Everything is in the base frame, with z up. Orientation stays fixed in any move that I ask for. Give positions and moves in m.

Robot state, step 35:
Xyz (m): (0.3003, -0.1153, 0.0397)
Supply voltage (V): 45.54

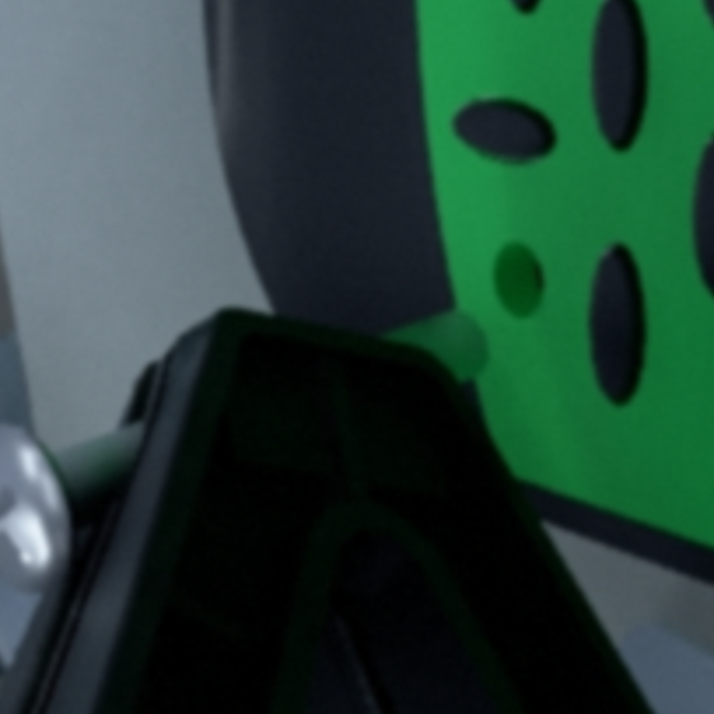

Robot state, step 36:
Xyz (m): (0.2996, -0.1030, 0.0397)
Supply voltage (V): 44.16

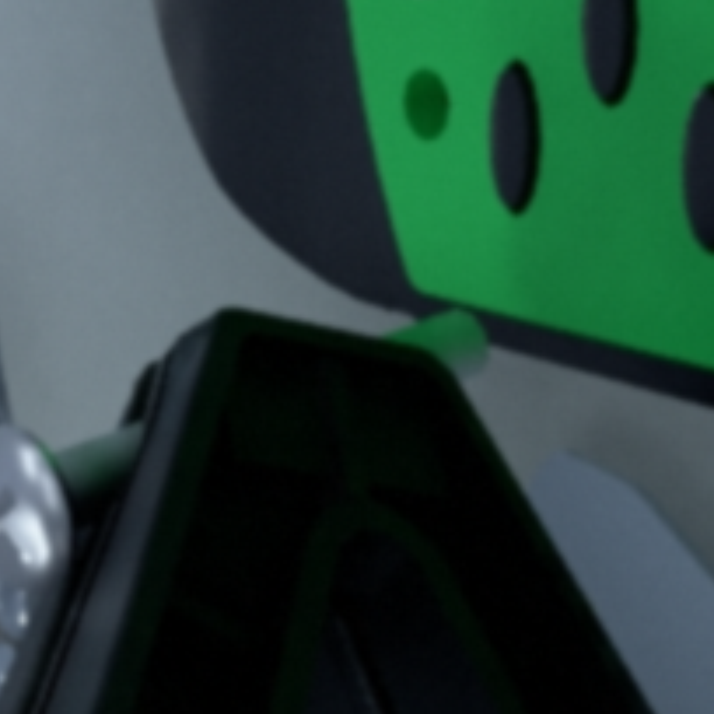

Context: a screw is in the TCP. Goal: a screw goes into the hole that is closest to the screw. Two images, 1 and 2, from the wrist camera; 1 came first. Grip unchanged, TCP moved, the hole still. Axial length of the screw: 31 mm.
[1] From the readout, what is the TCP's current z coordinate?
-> 0.0397 m
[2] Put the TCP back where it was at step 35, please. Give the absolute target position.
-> (0.3003, -0.1153, 0.0397)
